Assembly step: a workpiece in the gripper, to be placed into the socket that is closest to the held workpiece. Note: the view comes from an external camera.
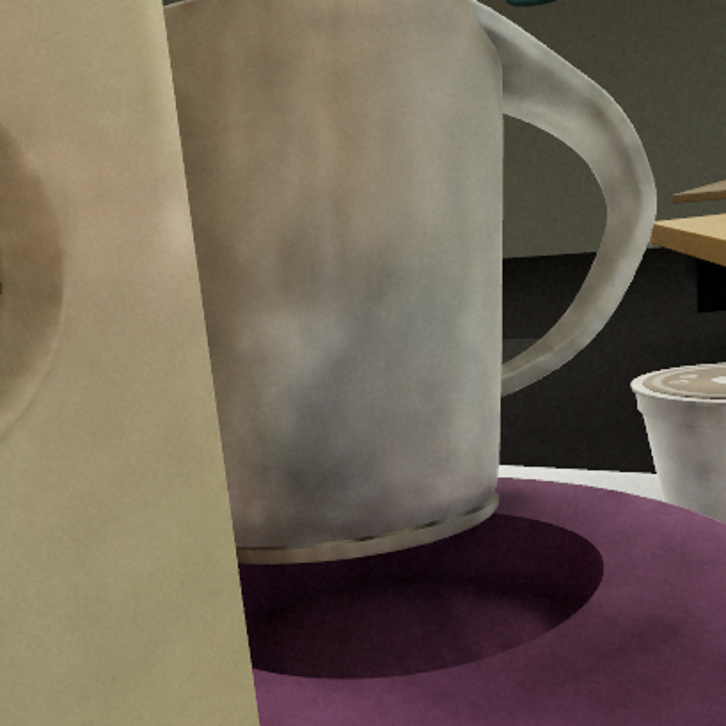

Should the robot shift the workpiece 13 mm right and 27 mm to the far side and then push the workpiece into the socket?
Not yet. That move goes the wrong way. Tilt the workpiece's tail end 5° to the near side, pivoting on its leading end. Move the workpiece 13 mm right and 27 mm to the near side. Then push it straight in.
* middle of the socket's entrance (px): (392, 578)
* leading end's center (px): (323, 515)
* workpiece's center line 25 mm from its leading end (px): (316, 405)
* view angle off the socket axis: 68°
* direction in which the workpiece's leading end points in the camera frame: [0.08, 0.99, 0.15]
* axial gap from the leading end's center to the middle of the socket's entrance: 6 mm
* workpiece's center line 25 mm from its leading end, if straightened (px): (312, 407)
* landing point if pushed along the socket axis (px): (325, 538)
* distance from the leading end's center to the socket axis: 30 mm
